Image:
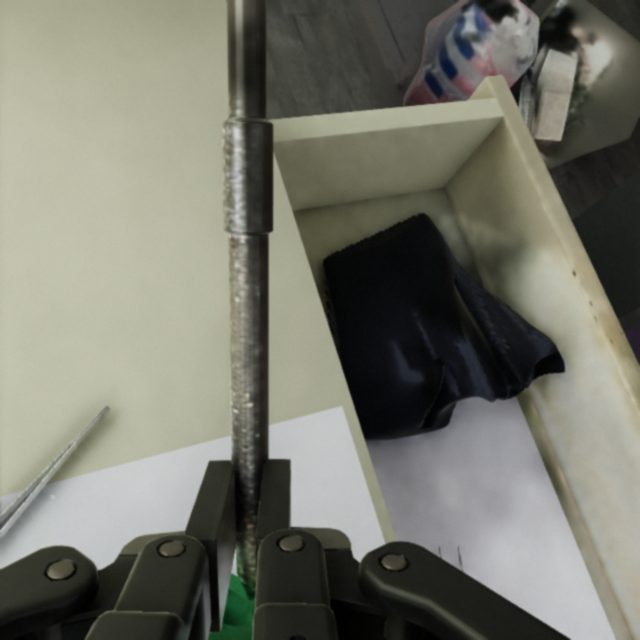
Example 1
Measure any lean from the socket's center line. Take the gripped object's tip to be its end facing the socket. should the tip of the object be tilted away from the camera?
no

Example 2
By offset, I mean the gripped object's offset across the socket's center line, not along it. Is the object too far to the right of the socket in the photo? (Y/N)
Y

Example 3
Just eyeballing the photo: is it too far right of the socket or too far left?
It's too far right.

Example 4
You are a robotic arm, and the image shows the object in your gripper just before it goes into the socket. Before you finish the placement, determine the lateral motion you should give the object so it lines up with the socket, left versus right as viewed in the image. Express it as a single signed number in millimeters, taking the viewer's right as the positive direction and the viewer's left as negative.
-5 mm

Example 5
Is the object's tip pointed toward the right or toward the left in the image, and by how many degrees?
Toward the right, 24.4°

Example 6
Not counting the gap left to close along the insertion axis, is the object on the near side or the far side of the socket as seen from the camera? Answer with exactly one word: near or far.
far

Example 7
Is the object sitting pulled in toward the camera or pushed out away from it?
Pushed out away from the camera, 6 mm.
